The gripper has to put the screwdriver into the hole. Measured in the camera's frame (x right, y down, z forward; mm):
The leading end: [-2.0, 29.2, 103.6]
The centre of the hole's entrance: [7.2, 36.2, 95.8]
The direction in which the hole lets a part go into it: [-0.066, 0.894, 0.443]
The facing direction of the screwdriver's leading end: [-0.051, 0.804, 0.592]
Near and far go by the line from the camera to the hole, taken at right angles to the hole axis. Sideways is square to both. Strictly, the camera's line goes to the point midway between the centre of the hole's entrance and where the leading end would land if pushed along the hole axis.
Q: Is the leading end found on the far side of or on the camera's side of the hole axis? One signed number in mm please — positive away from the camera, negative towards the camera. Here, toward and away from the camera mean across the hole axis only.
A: 9
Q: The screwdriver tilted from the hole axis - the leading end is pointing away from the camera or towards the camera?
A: away
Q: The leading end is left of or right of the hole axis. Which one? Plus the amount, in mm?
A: left, 10 mm
